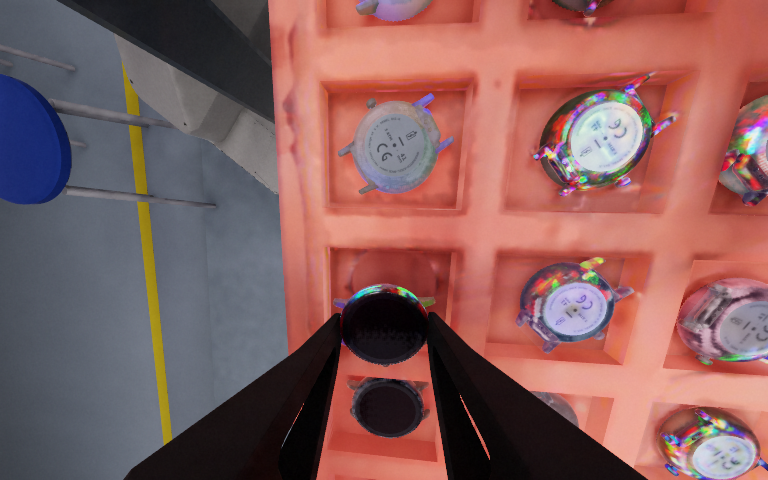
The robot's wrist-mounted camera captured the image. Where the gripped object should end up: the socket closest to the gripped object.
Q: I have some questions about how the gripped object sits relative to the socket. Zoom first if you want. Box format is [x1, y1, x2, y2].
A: [270, 180, 540, 450]
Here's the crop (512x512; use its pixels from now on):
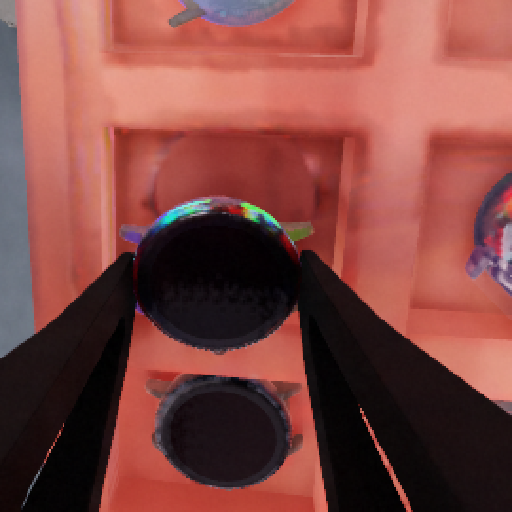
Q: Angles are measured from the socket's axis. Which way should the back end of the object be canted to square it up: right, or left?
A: It should be canted left.
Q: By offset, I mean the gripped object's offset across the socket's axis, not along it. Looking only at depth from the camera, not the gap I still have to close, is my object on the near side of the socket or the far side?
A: It's on the far side.
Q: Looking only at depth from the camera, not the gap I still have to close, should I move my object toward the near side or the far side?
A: Toward the near side.
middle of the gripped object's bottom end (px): (217, 258)
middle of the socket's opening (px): (220, 229)
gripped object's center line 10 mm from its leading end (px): (216, 282)
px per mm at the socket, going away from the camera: 3.4
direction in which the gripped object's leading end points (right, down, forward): [0.03, -0.25, 0.97]
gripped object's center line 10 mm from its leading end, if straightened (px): (213, 279)
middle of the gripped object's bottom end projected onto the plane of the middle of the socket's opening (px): (218, 253)
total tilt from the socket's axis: 5.3°
